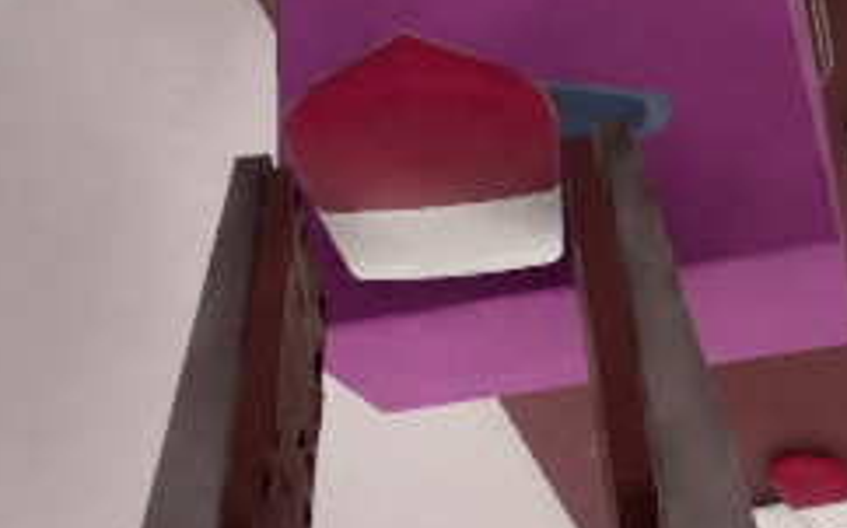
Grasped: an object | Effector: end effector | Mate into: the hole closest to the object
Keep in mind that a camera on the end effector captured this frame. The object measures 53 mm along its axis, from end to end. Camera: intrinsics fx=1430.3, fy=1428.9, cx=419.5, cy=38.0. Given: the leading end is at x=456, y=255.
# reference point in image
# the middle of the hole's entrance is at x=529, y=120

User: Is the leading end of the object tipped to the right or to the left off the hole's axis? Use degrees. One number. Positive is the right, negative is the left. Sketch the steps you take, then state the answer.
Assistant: Leading end at x=456, y=255
50 mm back along its center line: x=405, y=73
If it were straight, that would be at x=281, y=60
The difference has a component of 120.5 px to the right
At about 11.26 px/mm, that's 120.5 / 11.26 = 10.7 mm
Its tail end leans asin(10.7 / 50) = 12° that way, so its leading end points to the left
=> -12
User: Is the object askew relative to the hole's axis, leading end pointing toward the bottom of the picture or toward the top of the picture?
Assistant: Up
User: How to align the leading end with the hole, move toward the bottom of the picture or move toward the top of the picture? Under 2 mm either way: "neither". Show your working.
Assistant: Leading end at x=456, y=255, hole at x=529, y=120
Gap along the axis ≈ 5.7 mm
Pushed straight in, it lands at x=470, y=271
Its miss has a component of 142.6 px toward the bottom of the picture
Scale that way ≈ 7.75 px/mm
Offset = 142.6 / 7.75 = 18.4 mm
=> Up
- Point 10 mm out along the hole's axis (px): x=507, y=85
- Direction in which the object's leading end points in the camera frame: [0.11, 0.44, 0.89]
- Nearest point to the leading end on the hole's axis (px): x=516, y=101
